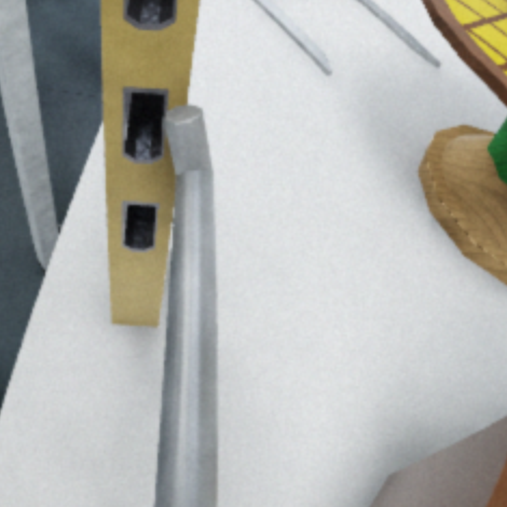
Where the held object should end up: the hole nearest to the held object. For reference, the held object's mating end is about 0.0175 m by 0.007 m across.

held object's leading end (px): (191, 143)
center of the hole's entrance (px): (143, 128)
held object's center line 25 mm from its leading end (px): (189, 224)
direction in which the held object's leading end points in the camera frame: [0.07, -0.77, 0.64]
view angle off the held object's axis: 30.9°
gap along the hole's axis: 4.7 mm
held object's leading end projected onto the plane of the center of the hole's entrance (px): (191, 127)
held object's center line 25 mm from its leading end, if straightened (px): (190, 246)

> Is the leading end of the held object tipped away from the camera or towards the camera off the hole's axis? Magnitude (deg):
12.1° away

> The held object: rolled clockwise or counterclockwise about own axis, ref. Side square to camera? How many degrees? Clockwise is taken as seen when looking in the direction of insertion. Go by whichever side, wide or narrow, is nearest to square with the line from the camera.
10.2° counterclockwise

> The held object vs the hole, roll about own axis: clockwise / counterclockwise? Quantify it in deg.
15.2° counterclockwise

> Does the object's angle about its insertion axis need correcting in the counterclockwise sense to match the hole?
No.

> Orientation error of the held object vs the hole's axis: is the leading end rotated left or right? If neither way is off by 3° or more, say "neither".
neither
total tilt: 12.2°
